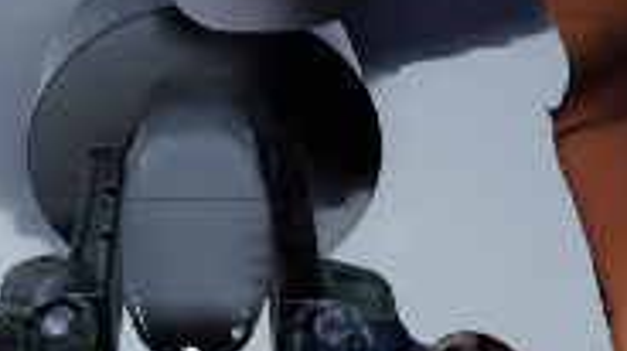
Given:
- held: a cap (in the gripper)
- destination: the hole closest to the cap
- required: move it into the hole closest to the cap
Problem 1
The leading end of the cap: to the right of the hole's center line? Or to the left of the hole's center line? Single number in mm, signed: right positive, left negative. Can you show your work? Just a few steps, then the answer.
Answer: Leading end at [193, 207], hole at [202, 166]
Gap along the axis ≈ 9.7 mm
Pushed straight in, it lands at [192, 180]
Its miss has a component of 10.5 px left
Scale that way ≈ 4.63 px/mm
Offset = 10.5 / 4.63 = 2.3 mm
Answer: -2.3
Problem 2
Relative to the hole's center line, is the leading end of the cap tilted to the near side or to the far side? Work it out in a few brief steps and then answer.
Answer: If it were straight, the cap would be seen about 37° from end-on
It's seen about 21° from end-on
Its back end leans 37 - 21 = 16° to the near side, so its leading end points to the far side
Answer: far side
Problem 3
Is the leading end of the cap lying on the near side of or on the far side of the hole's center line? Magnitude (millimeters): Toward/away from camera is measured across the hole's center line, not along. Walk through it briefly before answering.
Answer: Leading end at [193, 207], hole at [202, 166]
Gap along the axis ≈ 9.7 mm
Pushed straight in, it lands at [192, 180]
Its miss has a component of 14.0 px to the far side
Scale that way ≈ 3.81 px/mm
Offset = 14.0 / 3.81 = 3.7 mm
Answer: 3.7 mm to the far side
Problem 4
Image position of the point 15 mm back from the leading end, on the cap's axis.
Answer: [194, 235]
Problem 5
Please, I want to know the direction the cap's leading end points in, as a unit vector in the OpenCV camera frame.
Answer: [0.07, -0.21, 0.98]
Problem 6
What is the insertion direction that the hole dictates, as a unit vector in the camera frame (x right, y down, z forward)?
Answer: [0.05, -0.48, 0.88]
